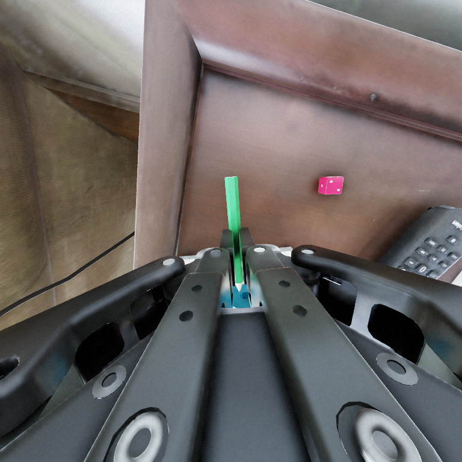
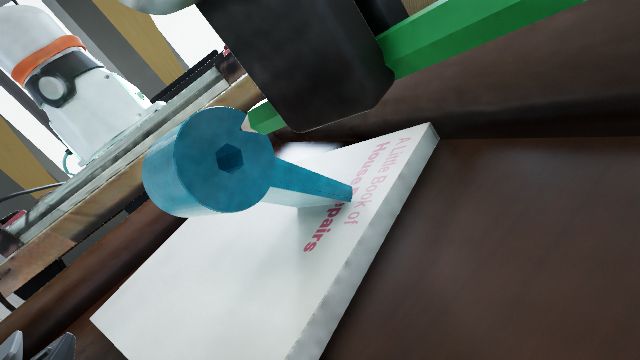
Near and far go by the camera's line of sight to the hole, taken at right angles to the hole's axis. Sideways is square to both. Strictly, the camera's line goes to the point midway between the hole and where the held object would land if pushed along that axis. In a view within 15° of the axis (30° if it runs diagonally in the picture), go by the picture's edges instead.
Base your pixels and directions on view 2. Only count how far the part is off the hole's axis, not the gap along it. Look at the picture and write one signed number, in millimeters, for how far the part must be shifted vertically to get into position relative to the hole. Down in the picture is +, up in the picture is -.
+6.1 mm
